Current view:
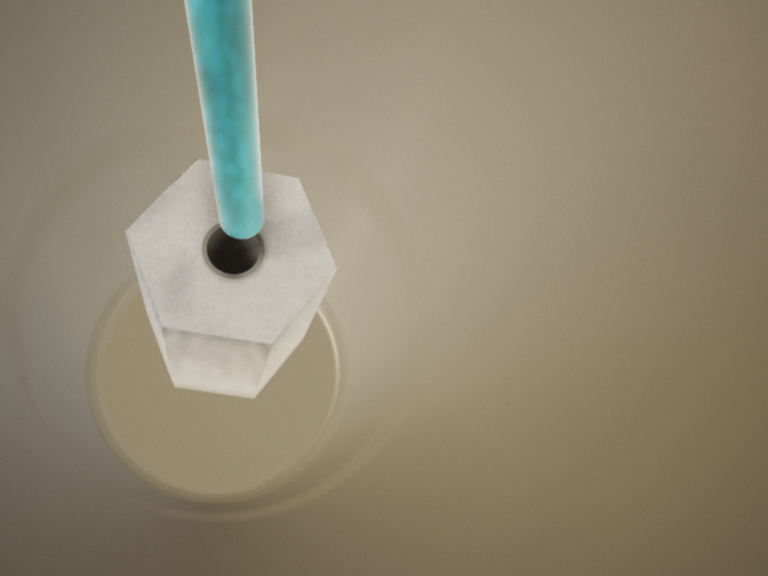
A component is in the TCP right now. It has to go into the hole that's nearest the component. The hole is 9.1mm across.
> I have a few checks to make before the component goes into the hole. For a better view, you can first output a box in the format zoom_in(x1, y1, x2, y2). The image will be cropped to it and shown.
zoom_in(160, 130, 330, 300)
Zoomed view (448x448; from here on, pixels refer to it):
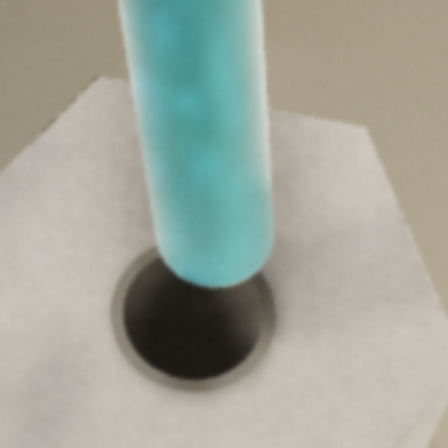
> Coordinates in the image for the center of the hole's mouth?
x=193, y=314
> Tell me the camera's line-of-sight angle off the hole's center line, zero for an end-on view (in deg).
20
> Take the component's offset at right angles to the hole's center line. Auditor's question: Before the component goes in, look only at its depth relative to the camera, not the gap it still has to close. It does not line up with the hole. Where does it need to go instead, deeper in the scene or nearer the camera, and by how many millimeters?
Nearer the camera, 2 mm
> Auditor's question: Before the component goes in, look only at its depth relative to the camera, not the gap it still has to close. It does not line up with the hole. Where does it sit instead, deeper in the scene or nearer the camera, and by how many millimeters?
Deeper in the scene, 2 mm
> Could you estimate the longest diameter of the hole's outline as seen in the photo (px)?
141
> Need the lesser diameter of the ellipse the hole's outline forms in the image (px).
129
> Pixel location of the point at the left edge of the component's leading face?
x=157, y=239
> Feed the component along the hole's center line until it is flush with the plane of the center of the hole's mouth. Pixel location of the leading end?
x=210, y=293
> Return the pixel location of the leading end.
x=216, y=243
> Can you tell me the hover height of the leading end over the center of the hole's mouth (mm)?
9
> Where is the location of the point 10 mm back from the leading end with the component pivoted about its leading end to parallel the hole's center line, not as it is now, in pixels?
x=223, y=180
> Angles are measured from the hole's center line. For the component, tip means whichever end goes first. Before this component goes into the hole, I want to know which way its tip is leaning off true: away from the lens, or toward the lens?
Toward the lens
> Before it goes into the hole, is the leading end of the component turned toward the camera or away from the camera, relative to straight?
toward
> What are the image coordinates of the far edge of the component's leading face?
x=222, y=193
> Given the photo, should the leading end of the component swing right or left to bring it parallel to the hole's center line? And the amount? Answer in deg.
6° left
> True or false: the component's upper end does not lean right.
true
